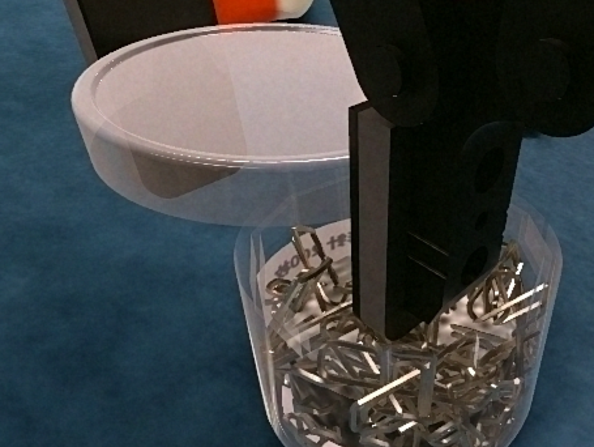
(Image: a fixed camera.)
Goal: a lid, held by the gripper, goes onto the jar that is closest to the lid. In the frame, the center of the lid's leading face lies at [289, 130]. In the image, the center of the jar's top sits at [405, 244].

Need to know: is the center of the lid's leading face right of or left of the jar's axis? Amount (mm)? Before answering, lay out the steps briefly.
Leading end at [289, 130], jar at [405, 244]
Gap along the axis ≈ 13.5 mm
Pushed straight on, it lands at [297, 199]
Its miss has a component of 105.0 px left
Scale that way ≈ 5.83 px/mm
Offset = 105.0 / 5.83 = 18.0 mm
Answer: Left, 18.0 mm

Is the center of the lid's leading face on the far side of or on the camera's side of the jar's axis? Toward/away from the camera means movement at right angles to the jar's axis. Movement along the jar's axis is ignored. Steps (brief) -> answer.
Leading end at [289, 130], jar at [405, 244]
Gap along the axis ≈ 13.5 mm
Pushed straight on, it lands at [297, 199]
Its miss has a component of 47.7 px away from the camera
Scale that way ≈ 3.19 px/mm
Offset = 47.7 / 3.19 = 15.0 mm
Answer: Far side

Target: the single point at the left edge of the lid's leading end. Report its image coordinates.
[96, 131]

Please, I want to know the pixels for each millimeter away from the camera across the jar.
3.5

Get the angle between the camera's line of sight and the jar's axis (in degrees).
54°

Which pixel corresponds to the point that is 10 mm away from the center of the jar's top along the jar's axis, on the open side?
[405, 193]

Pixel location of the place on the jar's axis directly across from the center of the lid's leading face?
[406, 174]
